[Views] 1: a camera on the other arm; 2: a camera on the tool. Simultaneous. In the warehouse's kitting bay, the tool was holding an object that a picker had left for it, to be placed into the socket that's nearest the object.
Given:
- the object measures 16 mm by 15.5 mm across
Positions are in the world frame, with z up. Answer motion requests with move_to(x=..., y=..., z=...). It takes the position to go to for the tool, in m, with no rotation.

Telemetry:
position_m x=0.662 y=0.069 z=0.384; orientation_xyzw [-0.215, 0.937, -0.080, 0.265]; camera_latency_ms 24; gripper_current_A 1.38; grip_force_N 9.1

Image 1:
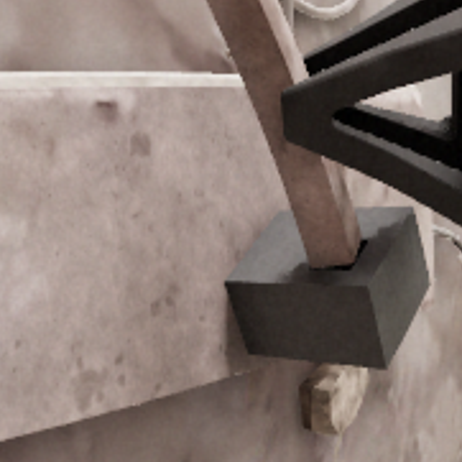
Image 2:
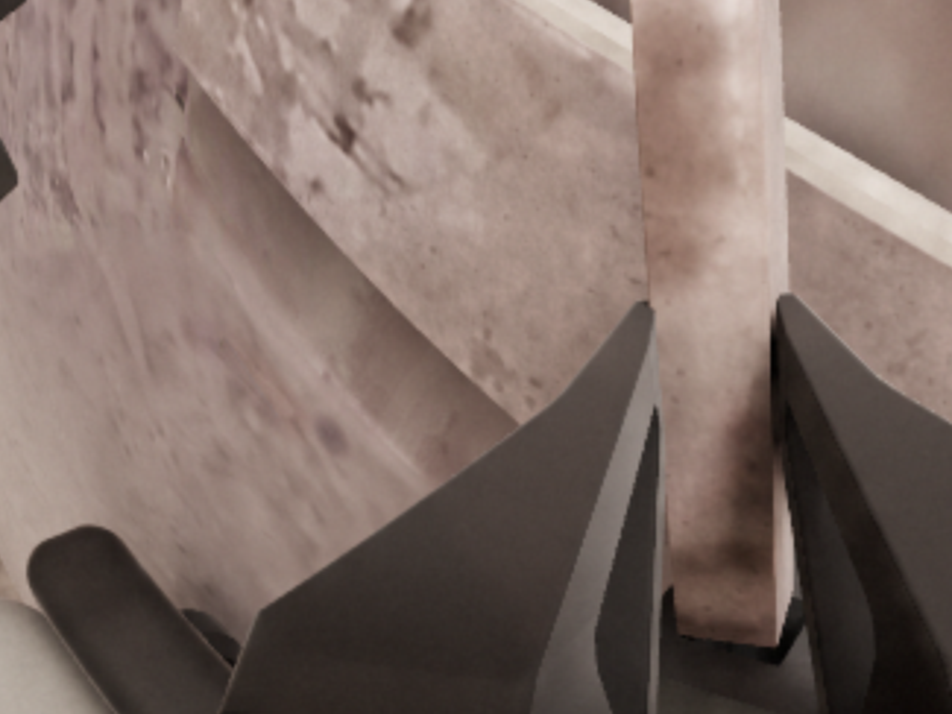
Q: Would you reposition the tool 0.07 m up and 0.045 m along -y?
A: move_to(x=0.662, y=0.024, z=0.454)
